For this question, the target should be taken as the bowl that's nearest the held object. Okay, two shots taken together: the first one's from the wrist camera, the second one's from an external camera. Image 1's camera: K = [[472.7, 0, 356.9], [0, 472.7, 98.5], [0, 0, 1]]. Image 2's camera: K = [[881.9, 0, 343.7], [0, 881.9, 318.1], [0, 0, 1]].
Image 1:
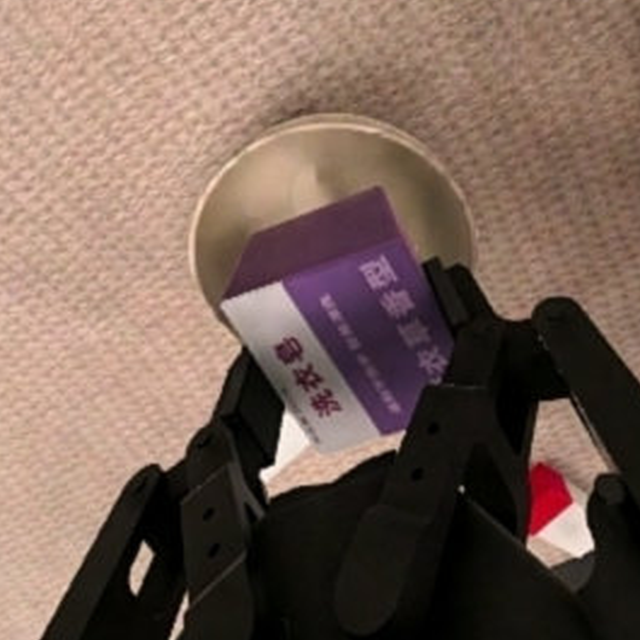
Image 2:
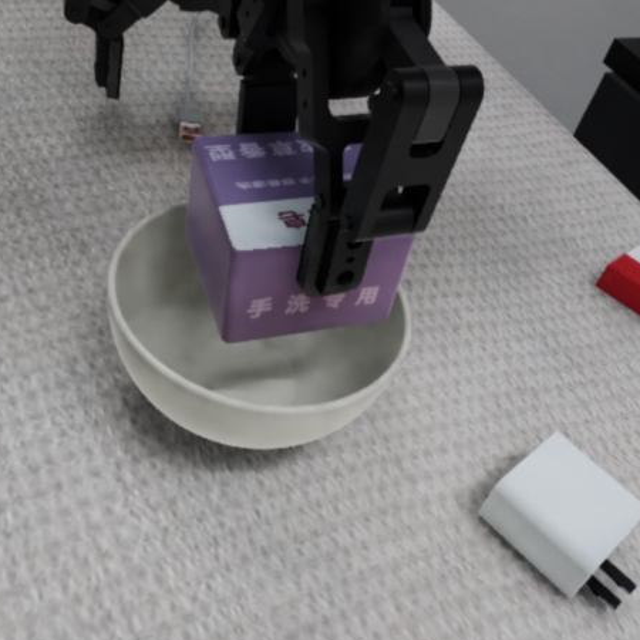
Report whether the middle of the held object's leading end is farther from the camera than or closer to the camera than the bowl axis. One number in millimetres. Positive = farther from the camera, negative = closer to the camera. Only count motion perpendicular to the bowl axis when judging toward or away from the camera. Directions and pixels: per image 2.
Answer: 7.9
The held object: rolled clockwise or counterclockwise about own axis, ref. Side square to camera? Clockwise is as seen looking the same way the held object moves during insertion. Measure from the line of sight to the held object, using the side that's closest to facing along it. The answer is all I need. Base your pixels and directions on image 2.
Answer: Counterclockwise
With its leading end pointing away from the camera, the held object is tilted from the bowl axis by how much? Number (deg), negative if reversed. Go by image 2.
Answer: 2.0
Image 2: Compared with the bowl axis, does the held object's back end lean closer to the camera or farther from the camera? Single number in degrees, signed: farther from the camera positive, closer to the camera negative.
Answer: -2.0
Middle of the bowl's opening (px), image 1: [333, 259]
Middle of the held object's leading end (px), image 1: [351, 276]
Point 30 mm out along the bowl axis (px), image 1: [330, 309]
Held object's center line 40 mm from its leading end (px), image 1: [347, 350]
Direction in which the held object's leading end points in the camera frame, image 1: [0.02, -0.27, 0.96]
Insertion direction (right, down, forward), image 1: [-0.02, -0.27, 0.96]
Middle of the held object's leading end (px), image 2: [285, 279]
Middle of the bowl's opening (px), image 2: [265, 290]
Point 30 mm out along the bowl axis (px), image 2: [281, 232]
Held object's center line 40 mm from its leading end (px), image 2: [307, 202]
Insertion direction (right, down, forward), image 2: [-0.25, 0.70, 0.67]
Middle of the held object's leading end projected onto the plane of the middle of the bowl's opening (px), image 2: [284, 282]
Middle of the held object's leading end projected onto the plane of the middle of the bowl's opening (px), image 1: [351, 273]
